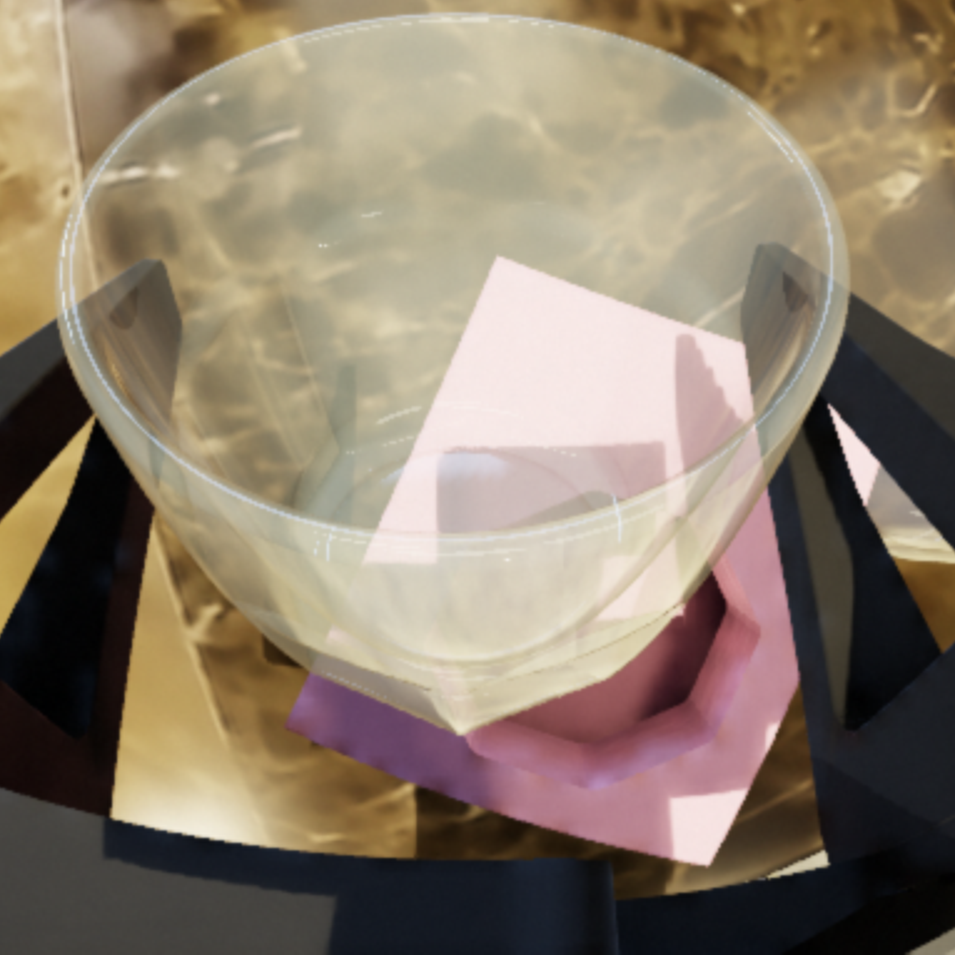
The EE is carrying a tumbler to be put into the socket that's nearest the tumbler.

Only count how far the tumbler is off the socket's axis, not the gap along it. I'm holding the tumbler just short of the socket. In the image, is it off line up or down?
up

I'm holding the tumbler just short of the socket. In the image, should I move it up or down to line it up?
down

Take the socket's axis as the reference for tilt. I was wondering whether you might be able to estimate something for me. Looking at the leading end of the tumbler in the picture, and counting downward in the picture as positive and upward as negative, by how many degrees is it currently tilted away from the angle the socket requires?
+35°

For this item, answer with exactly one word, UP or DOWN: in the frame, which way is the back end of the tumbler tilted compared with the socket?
UP

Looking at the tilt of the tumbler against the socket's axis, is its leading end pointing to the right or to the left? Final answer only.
Left
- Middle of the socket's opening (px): (595, 646)
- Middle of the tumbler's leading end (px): (463, 563)
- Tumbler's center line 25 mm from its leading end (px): (460, 489)
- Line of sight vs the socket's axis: 16 deg
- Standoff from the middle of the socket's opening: 51 mm
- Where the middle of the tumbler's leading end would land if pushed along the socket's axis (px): (475, 529)
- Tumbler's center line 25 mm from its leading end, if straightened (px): (453, 590)
